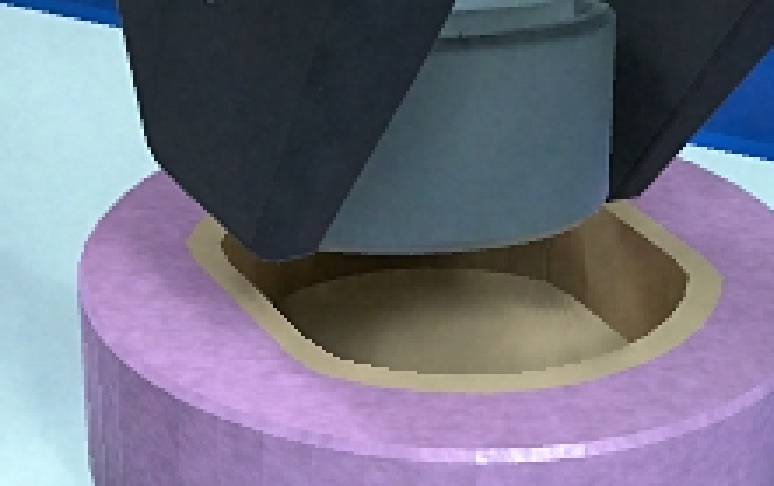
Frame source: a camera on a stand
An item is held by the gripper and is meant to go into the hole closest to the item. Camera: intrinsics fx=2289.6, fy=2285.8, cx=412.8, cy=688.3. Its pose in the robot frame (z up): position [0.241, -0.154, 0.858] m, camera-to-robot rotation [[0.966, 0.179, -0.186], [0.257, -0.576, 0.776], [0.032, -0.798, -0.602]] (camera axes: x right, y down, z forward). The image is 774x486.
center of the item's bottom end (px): (389, 205)
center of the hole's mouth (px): (453, 259)
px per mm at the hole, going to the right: 15.2
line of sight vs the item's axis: 76°
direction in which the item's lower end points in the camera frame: [-0.01, 0.90, 0.43]
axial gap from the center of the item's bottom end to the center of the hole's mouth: 3.8 mm
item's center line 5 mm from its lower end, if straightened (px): (391, 132)
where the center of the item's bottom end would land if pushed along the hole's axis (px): (388, 259)

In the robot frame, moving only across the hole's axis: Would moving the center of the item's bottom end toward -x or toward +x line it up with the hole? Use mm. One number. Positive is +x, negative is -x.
+4.1

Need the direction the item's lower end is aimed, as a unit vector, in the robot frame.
[0.07, -0.19, -0.98]

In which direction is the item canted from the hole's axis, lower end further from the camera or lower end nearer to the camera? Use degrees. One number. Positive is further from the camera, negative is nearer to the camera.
-11

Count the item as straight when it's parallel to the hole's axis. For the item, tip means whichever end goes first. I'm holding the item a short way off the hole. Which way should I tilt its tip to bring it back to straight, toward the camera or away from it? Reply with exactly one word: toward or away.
away

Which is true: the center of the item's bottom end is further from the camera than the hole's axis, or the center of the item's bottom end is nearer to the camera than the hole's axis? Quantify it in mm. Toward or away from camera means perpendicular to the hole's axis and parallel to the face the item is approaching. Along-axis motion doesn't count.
0.3 mm nearer

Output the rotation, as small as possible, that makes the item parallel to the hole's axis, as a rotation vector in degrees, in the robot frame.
[11, 4, 0]

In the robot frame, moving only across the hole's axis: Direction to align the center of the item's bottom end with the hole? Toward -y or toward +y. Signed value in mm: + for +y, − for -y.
+1.3

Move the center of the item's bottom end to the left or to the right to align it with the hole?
right

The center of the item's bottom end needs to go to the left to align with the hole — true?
no

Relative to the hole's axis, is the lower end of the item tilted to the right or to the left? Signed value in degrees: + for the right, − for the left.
+1
